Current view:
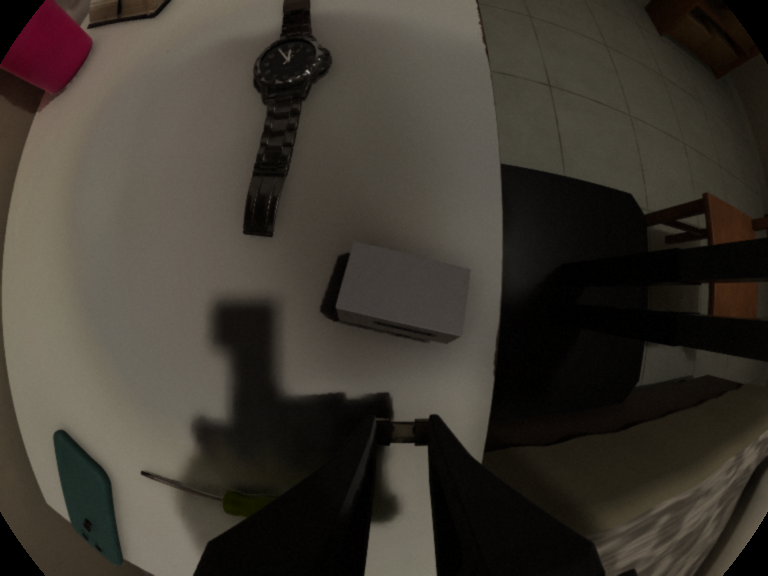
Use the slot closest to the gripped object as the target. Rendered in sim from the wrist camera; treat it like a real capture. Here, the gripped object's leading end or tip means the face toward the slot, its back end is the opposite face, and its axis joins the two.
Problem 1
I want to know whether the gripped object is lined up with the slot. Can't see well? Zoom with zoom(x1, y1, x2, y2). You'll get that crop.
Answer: zoom(350, 290, 530, 470)
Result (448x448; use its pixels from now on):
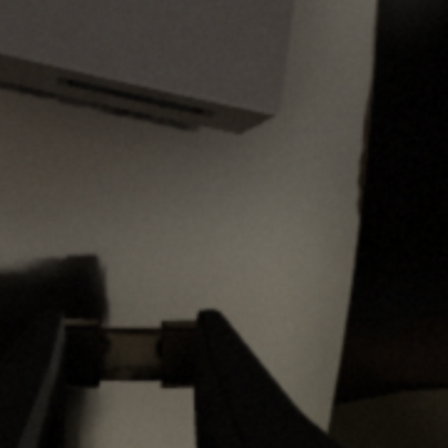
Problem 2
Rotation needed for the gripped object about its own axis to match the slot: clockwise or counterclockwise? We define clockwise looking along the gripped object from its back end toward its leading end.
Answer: Clockwise
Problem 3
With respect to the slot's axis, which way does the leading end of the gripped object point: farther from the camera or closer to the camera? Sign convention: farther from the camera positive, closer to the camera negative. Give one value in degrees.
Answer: +9
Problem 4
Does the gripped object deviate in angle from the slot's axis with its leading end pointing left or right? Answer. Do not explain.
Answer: Left
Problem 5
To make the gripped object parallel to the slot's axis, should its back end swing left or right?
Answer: Left
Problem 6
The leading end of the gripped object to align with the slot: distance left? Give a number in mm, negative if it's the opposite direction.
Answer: +6.2
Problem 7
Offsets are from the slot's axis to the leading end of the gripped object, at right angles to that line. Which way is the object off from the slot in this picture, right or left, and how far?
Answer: Right, 6.2 mm
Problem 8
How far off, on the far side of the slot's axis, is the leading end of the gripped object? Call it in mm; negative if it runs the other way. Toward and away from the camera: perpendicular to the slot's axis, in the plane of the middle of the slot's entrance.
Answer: +2.9
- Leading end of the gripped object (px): (131, 320)
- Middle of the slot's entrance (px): (135, 97)
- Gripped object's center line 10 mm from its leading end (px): (130, 385)
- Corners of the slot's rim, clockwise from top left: (68, 79), (205, 109), (199, 114), (67, 84)
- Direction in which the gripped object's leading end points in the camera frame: [0.02, -0.87, 0.49]
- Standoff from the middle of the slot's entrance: 33.8 mm
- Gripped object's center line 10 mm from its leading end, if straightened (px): (117, 383)
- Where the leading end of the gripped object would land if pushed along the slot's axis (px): (174, 108)
